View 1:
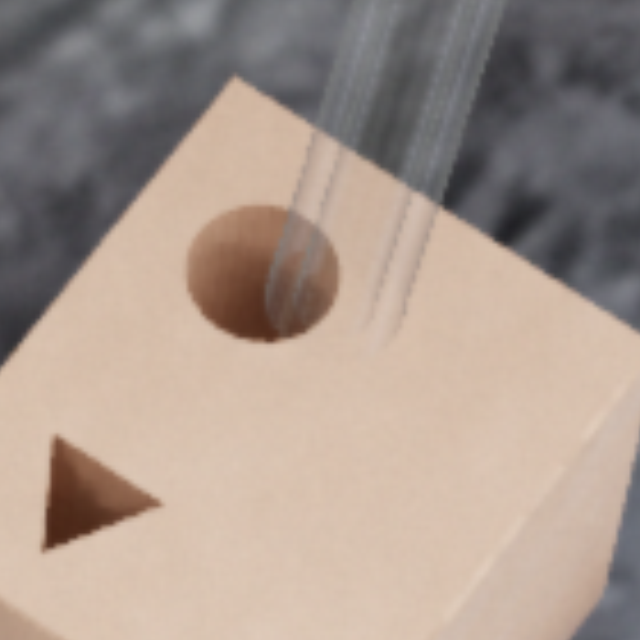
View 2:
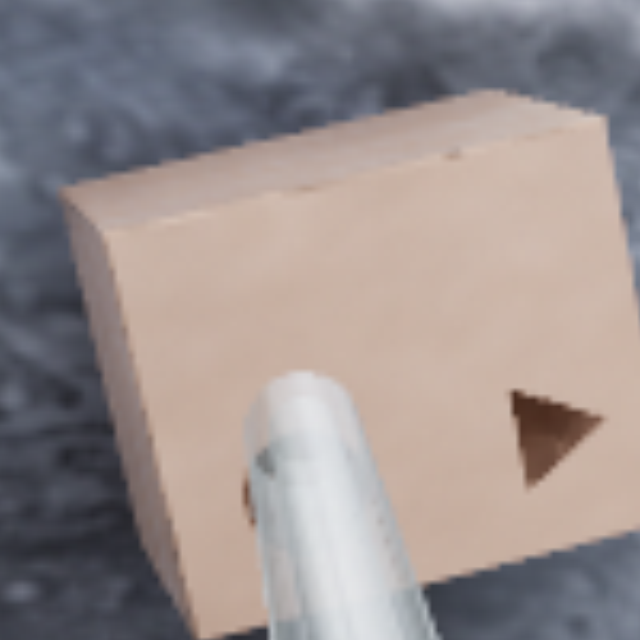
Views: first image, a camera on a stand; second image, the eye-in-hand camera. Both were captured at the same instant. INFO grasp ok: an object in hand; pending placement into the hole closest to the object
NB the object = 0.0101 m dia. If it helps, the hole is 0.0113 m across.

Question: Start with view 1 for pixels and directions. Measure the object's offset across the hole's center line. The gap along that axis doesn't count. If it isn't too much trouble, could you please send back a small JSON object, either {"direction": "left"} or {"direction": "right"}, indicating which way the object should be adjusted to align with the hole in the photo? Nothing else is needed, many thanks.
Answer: {"direction": "left"}
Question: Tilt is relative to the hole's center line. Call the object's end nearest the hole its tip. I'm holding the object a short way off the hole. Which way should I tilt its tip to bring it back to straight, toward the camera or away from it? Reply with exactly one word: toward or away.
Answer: away
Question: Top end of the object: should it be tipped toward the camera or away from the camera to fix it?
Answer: toward
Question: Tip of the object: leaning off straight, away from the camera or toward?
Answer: Toward
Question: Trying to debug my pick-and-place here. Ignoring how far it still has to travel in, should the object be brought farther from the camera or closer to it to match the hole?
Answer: Farther
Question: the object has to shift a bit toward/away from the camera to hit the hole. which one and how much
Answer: away, 3.1 mm
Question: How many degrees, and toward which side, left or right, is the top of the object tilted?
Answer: 4.4 degrees, right
